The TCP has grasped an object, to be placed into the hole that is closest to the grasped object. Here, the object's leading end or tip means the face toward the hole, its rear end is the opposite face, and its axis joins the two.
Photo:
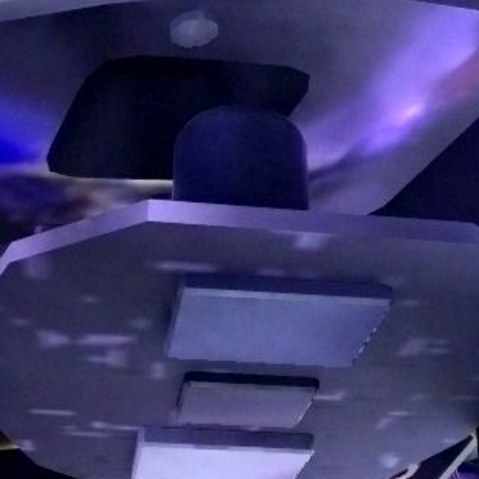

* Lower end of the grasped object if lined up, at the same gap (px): (178, 141)
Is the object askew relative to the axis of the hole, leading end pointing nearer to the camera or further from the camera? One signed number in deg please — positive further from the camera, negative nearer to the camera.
2
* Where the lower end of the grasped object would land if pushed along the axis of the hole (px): (236, 116)
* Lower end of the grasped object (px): (240, 133)
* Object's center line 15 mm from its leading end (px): (239, 287)
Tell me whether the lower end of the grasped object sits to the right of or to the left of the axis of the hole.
Right
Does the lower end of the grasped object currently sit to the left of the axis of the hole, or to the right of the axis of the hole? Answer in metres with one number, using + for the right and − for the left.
0.0056
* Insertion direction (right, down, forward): [-0.17, -0.86, 0.48]
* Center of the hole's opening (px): (175, 124)
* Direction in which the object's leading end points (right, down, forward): [0.02, -0.86, 0.51]
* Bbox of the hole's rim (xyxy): [34, 50, 327, 182]
